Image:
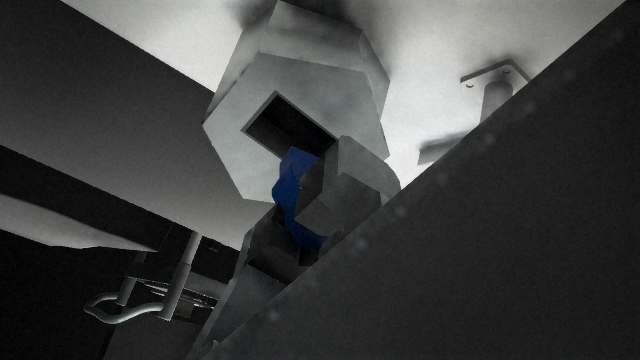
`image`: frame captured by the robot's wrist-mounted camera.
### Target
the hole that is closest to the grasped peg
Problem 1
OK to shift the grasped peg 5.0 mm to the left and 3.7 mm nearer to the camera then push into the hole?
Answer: No. Swing the grasped peg's back end 3.4° to the left and 6.6° nearer to the camera, pivoting on its leading end. Turn it 10.0° clockwise, as seen from its back end. Then make that move, and push it straight in.
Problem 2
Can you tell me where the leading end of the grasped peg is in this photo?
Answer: (315, 167)
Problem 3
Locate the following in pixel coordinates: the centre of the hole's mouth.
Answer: (298, 141)
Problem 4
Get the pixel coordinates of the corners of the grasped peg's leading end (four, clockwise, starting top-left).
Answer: (291, 145), (350, 171), (337, 187), (279, 163)
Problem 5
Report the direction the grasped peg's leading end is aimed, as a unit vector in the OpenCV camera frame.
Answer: [-0.07, -0.66, 0.75]
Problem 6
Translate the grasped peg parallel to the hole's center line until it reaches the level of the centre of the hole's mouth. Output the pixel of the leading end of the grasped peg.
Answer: (315, 153)
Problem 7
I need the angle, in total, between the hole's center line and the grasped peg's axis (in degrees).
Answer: 7.4°
